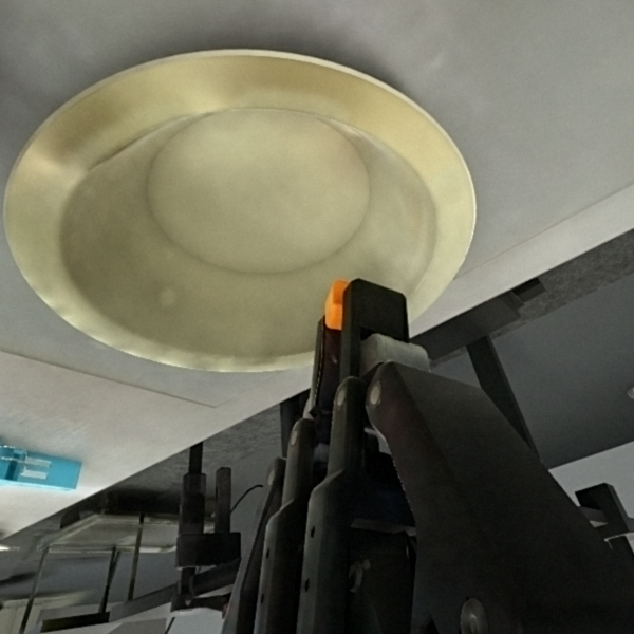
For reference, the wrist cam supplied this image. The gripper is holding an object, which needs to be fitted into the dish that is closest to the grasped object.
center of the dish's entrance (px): [268, 268]
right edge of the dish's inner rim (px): [437, 248]
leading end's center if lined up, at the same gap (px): [269, 296]

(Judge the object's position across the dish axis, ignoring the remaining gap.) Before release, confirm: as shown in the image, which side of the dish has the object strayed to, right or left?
Right
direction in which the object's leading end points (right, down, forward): [-0.13, -0.76, 0.63]
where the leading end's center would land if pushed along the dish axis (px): [350, 267]
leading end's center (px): [355, 293]

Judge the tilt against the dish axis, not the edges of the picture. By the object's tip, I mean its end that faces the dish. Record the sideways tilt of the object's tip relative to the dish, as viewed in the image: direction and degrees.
Right, 2.4°

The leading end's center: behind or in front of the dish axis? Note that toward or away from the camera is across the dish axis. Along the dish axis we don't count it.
behind

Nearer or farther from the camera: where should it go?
nearer
